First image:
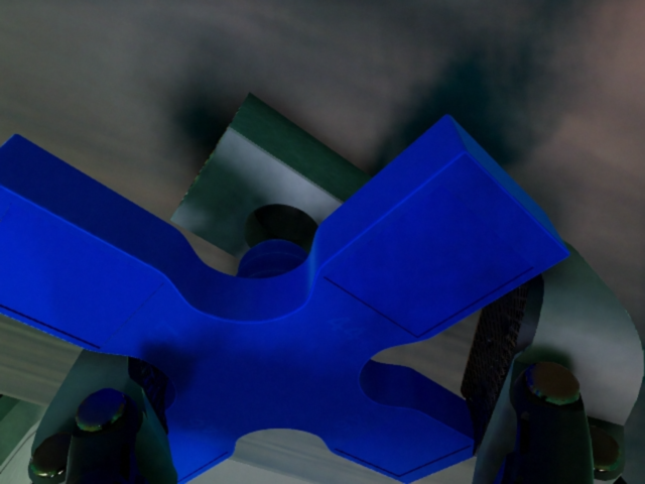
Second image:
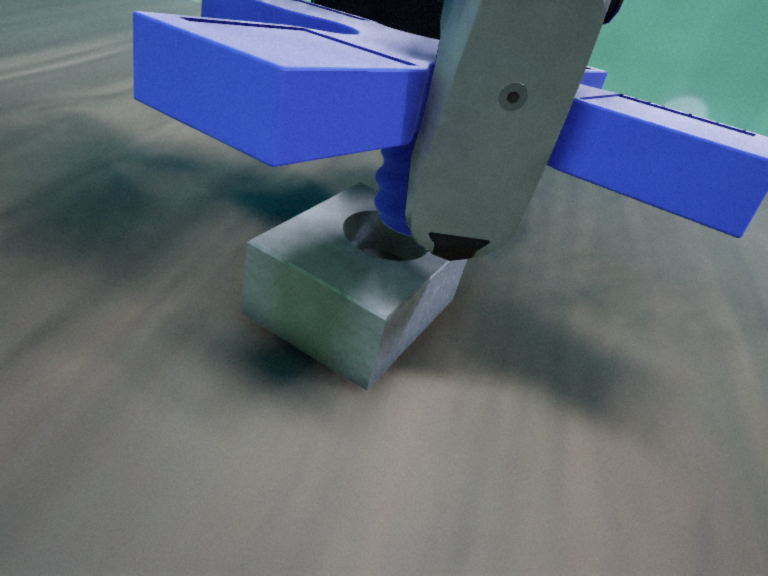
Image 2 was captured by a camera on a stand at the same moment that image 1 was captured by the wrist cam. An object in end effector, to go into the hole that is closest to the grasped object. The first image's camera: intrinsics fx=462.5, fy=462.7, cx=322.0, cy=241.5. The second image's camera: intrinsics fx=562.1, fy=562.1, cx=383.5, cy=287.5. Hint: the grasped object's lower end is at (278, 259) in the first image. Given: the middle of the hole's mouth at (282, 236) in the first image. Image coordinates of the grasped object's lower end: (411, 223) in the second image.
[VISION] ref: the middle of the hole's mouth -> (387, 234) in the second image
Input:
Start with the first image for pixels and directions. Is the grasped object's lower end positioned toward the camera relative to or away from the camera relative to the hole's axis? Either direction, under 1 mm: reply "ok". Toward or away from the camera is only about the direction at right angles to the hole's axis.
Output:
away
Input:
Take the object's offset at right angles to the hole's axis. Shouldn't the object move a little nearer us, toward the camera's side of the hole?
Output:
Yes
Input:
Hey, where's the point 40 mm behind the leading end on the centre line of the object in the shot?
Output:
(267, 382)
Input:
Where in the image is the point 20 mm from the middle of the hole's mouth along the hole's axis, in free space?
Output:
(268, 286)
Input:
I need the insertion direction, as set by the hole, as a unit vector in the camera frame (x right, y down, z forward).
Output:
[0.12, -0.64, 0.76]
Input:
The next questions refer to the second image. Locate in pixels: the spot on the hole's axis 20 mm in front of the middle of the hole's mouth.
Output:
(406, 161)
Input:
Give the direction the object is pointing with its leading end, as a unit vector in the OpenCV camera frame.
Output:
[-0.20, 0.85, 0.48]
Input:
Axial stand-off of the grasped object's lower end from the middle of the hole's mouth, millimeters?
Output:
4 mm
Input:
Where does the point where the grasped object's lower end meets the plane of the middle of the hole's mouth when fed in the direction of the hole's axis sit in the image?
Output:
(407, 238)
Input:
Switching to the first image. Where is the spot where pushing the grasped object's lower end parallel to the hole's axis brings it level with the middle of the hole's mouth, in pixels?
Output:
(281, 249)
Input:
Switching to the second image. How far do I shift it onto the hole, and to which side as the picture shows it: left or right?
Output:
5 mm to the left
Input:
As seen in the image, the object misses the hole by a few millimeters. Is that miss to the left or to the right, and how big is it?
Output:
To the right, 5 mm
